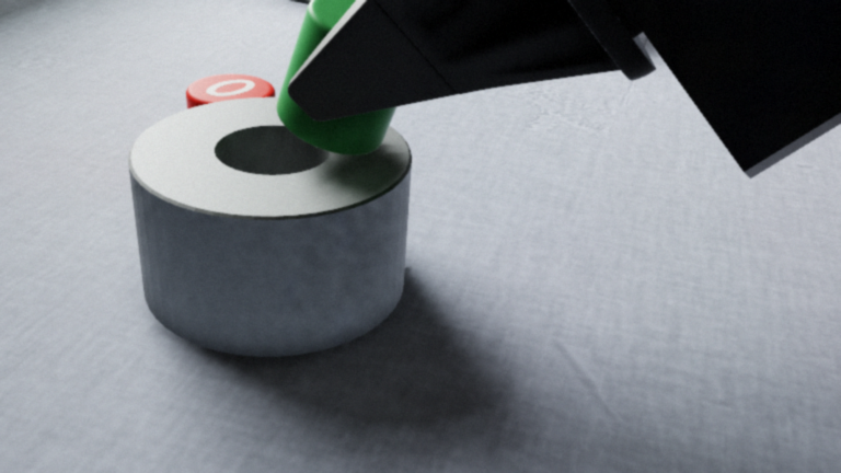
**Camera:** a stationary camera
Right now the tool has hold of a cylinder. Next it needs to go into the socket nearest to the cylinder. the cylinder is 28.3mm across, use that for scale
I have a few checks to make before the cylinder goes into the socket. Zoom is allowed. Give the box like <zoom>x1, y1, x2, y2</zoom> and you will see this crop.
<zoom>130, 0, 520, 390</zoom>
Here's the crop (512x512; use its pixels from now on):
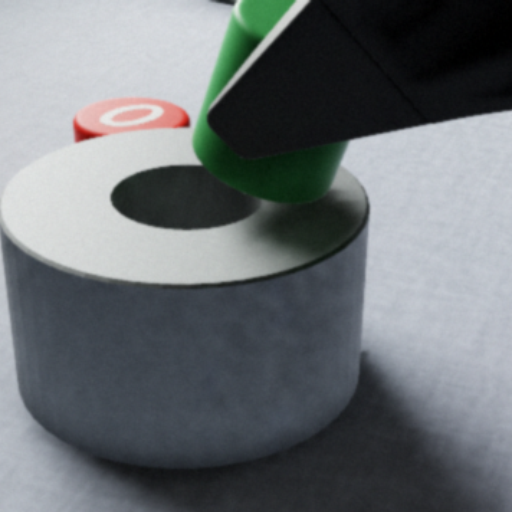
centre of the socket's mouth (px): [188, 195]
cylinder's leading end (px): [261, 164]
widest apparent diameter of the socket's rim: 154 px
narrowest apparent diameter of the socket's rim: 65 px
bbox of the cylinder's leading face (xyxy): [189, 124, 329, 207]
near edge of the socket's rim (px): [186, 230]
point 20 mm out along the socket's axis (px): [185, 97]
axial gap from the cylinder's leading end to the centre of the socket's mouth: 6 mm
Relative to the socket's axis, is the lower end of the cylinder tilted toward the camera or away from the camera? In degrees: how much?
away, 6°
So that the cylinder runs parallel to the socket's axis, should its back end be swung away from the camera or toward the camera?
away
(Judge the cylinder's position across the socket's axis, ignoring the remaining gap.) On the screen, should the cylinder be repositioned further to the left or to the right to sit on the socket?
It should be repositioned further to the left.
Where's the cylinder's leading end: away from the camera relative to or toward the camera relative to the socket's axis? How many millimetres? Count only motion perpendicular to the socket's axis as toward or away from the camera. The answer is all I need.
away, 1 mm
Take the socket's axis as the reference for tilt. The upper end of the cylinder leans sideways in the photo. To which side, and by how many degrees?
Right, 17°
